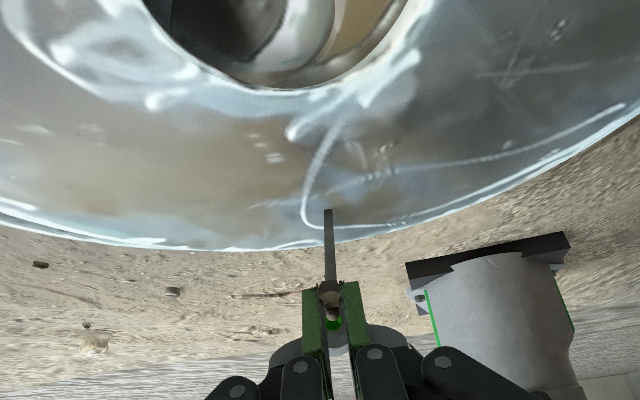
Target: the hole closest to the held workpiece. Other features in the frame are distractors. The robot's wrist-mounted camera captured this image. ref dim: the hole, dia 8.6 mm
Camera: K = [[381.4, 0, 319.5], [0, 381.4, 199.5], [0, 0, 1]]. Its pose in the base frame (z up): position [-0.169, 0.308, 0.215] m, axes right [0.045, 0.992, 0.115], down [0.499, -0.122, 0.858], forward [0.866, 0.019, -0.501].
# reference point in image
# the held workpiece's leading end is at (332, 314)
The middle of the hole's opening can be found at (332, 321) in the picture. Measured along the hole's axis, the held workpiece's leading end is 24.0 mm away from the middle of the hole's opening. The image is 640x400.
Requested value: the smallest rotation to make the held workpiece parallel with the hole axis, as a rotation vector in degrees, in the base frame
[0, 8, -1]
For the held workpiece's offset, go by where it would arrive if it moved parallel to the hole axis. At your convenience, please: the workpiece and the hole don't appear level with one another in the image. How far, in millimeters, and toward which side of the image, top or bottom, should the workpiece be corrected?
Toward the top, 2.3 mm
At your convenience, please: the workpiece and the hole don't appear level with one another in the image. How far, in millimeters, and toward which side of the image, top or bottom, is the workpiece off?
Toward the bottom, 2.3 mm
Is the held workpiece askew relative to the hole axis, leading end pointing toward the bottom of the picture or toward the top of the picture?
down
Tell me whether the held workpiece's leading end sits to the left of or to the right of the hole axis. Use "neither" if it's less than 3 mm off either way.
neither
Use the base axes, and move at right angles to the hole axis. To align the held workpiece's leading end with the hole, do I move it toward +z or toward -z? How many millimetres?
-z, 2.3 mm
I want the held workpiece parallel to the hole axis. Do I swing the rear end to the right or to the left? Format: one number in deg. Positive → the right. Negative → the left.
1.5
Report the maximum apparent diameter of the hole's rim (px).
17 px
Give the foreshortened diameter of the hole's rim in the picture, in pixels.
17 px
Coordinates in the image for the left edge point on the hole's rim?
(324, 321)
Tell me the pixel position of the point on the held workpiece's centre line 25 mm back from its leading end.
(329, 291)
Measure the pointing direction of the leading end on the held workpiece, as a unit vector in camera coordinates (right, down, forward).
[0.07, 0.62, 0.78]
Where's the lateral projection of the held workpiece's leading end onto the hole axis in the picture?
(331, 309)
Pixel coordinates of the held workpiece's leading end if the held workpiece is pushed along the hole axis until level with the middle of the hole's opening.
(333, 326)
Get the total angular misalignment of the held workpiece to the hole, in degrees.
8.3°
